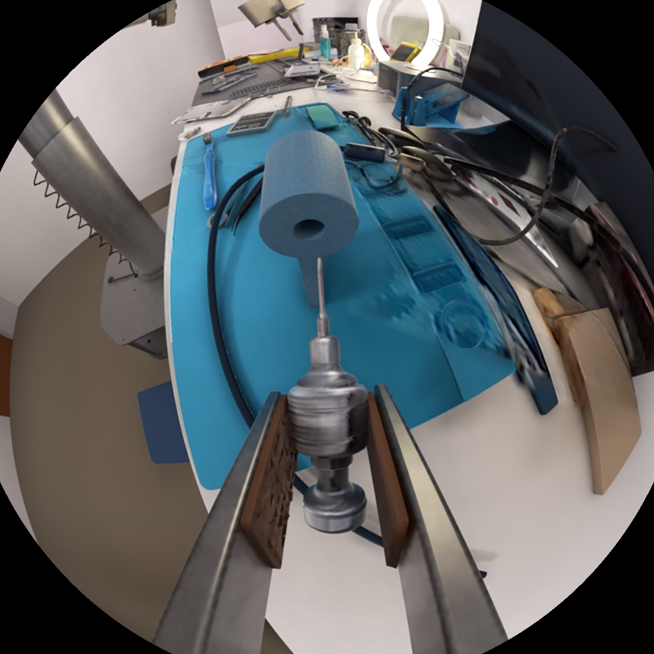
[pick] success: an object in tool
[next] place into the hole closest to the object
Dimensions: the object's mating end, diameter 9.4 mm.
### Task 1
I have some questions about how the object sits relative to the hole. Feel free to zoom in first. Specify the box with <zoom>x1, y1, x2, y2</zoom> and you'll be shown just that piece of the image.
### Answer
<zoom>220, 190, 410, 380</zoom>
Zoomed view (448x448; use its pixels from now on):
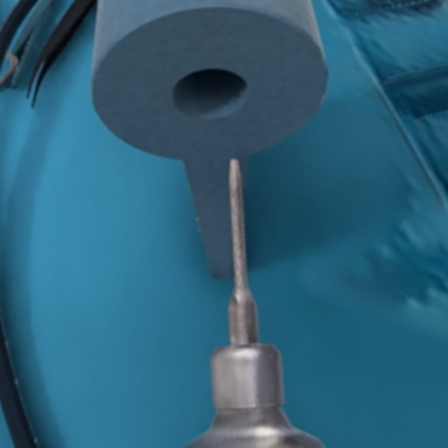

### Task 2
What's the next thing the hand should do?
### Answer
Tilt the object's rear end 2.2° right and 13.7° closer to the camera, pivoting on its leading end. Move the object 3 mm left and 3 mm farther from the camera. Then push it straight in.
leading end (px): [234, 158]
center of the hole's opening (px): [210, 95]
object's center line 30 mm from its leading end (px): [246, 374]
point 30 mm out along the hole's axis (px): [224, 264]
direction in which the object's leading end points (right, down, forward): [-0.06, -0.99, 0.09]
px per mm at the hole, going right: 6.3
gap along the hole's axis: 15 mm
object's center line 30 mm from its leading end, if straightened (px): [255, 366]
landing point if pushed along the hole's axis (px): [226, 80]
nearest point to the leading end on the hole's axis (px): [216, 172]
